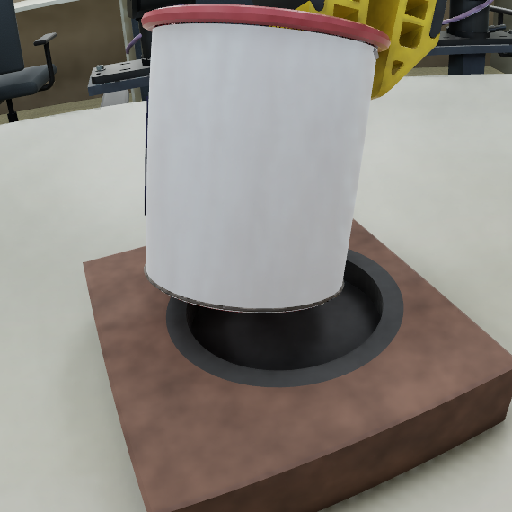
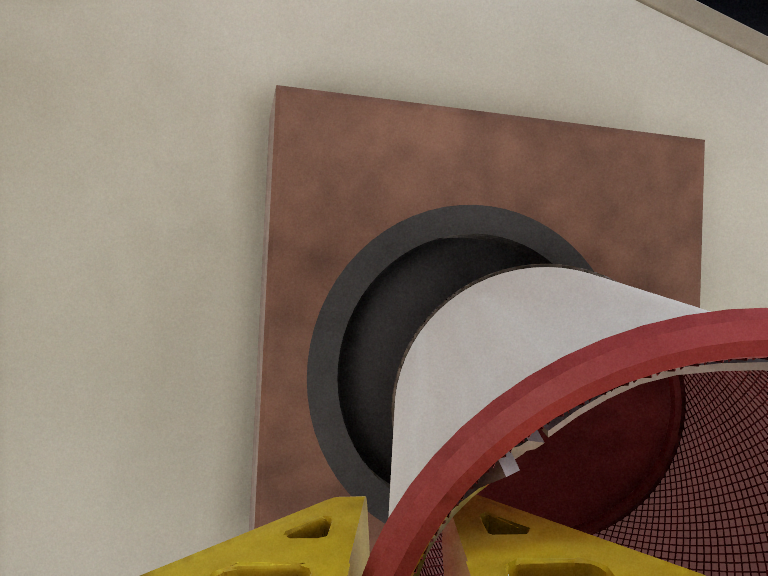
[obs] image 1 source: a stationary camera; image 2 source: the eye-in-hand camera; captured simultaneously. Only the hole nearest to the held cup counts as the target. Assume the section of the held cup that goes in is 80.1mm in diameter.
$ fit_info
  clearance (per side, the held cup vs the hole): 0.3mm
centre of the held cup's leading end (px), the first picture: (244, 275)
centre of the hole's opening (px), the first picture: (284, 301)
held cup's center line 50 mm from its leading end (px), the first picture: (254, 151)
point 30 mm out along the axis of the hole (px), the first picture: (279, 238)
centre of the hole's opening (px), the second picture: (476, 373)
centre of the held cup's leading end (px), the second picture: (537, 408)
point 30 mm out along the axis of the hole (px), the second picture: (524, 388)
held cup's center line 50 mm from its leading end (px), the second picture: (600, 499)
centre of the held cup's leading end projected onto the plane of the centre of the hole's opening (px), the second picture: (517, 401)
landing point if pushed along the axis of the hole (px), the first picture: (246, 300)
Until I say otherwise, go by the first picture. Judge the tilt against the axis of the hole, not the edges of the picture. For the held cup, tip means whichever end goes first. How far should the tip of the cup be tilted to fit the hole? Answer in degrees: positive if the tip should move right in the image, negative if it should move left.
+9°
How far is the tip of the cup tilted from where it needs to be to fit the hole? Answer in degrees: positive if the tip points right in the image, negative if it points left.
-9°
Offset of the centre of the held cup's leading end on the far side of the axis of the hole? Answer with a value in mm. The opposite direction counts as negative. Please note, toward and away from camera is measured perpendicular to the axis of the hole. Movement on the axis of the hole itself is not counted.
3.0
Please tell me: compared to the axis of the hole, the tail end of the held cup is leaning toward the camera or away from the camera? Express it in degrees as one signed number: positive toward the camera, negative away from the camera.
-15
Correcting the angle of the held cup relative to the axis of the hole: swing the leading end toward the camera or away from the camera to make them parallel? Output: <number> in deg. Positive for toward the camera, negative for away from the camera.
-15
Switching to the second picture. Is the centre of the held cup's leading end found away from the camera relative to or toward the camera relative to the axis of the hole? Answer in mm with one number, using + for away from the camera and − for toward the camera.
15.0
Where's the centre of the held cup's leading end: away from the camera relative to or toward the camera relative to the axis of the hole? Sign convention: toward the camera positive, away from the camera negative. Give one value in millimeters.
-15.0
